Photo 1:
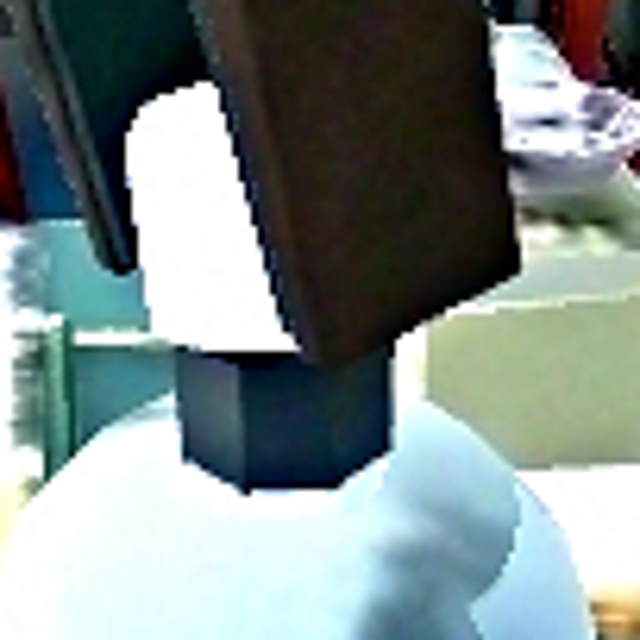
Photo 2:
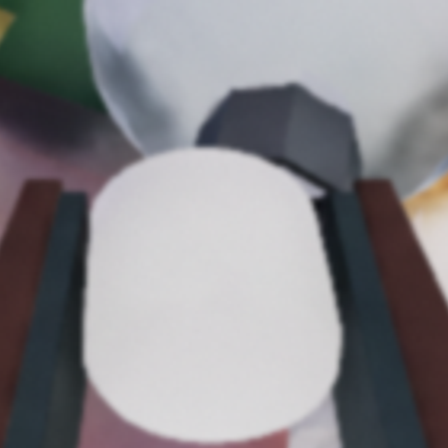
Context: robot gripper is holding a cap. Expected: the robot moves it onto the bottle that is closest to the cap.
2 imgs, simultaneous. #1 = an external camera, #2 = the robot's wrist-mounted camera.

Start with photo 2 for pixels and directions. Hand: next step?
Tilt the cap's rear end 12° to the left, pivoting on its leading end. Shift the cap 7.4 mm to the right and 1.8 mm away from the viewer. Then push it straight on.

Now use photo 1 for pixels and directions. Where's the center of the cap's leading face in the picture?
(298, 294)

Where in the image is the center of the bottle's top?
(282, 309)

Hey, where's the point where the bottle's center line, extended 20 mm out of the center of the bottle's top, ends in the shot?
(277, 122)

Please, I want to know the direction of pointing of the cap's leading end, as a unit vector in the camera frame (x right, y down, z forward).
[0.16, 0.92, 0.36]

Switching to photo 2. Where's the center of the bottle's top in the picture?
(265, 224)

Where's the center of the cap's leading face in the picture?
(202, 234)

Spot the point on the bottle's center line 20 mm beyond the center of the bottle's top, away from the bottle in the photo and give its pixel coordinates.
(240, 357)

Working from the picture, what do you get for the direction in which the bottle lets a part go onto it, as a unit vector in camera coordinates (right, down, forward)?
[0.20, -0.55, 0.81]

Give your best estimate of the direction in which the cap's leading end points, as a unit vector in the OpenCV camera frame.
[-0.01, -0.56, 0.83]

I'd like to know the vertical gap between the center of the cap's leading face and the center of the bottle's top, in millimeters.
5.7

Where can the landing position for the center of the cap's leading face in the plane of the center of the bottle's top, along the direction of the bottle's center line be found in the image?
(211, 201)

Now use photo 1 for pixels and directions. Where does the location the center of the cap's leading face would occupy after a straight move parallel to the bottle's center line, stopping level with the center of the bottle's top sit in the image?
(299, 346)

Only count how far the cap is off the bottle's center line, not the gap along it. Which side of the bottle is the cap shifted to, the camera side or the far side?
The camera side, 7.4 mm.
